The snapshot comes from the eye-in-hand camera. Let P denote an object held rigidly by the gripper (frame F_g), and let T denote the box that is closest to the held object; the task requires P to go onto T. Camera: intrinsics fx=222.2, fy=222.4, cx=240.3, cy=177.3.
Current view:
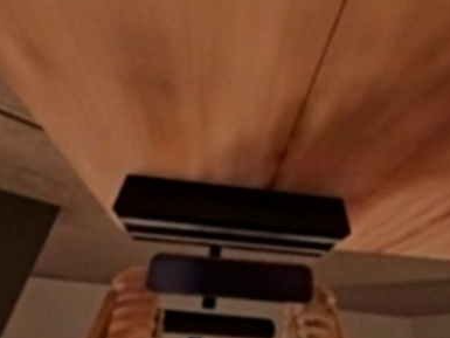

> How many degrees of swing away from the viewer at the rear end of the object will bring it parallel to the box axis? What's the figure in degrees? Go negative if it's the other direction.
-15.5

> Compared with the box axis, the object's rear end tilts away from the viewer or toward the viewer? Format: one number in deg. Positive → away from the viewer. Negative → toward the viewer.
15.5

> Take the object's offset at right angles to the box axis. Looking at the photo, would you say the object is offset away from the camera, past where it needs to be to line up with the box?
No

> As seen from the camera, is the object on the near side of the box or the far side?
near

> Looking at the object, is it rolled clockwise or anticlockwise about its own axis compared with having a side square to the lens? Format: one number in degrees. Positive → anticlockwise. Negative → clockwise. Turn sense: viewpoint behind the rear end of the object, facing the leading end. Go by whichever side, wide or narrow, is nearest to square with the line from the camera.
-4.6

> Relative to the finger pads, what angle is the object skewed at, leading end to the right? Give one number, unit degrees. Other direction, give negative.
0.3
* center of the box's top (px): (232, 237)
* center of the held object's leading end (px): (230, 259)
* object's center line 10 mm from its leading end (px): (229, 277)
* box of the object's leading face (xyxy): [153, 251, 311, 264]
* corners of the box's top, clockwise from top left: (110, 209), (352, 234), (320, 258), (132, 240)
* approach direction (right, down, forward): [0.05, -0.80, 0.60]
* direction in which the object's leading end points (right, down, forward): [0.07, -0.93, 0.37]
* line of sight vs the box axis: 68.2°
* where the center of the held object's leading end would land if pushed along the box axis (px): (233, 220)
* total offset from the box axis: 30.5 mm
